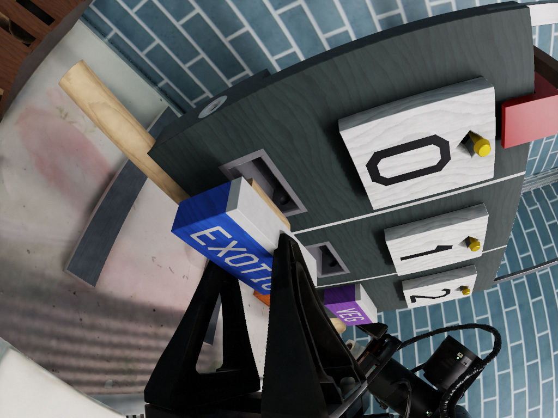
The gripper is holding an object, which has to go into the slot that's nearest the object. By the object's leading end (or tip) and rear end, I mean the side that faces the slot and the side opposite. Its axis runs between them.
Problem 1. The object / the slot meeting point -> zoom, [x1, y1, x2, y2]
[170, 120, 370, 320]
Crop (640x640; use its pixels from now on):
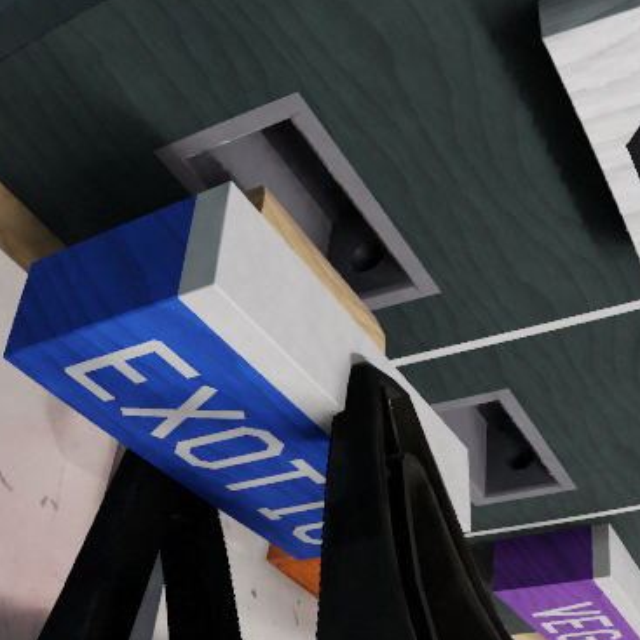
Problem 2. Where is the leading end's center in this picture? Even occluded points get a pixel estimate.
(284, 268)
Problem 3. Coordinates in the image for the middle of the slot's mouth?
(305, 224)
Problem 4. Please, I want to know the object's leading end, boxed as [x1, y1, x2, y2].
[178, 180, 379, 340]
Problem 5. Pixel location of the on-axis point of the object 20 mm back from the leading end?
(275, 368)
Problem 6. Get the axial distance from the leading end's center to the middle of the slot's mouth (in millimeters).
7.7
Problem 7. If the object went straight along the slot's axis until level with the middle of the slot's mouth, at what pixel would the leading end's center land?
(291, 235)
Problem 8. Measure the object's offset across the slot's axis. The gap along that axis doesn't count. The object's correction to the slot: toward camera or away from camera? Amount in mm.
Toward camera, 3.3 mm.
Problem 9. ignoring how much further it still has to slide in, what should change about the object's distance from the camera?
make it closer
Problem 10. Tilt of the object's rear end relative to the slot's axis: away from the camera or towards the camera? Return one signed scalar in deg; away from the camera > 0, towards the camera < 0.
0
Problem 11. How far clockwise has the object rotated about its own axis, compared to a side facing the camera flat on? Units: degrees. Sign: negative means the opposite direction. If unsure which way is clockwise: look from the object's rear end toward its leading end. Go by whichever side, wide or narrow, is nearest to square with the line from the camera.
-35
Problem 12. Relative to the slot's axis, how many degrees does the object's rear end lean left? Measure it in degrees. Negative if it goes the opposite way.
-5
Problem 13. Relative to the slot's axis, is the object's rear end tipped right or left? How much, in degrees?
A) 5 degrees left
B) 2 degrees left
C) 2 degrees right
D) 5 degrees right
D
